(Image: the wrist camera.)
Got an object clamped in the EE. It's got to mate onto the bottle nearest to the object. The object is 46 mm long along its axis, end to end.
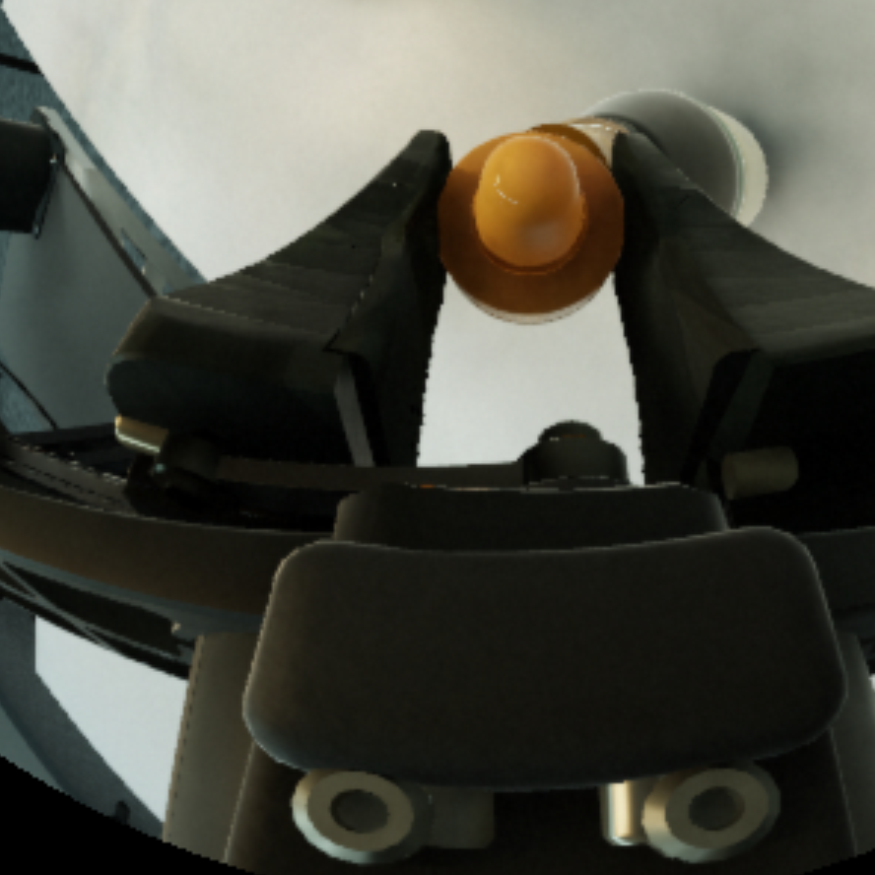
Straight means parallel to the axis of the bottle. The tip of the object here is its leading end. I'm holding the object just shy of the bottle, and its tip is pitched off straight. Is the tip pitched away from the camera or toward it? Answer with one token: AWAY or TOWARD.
AWAY

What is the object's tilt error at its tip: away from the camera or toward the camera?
The tip is off by 27° away from the camera.

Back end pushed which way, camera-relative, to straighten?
Away from the camera.

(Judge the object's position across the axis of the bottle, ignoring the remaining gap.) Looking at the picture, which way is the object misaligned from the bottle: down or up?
Down

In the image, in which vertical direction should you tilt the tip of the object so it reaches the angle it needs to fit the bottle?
Up
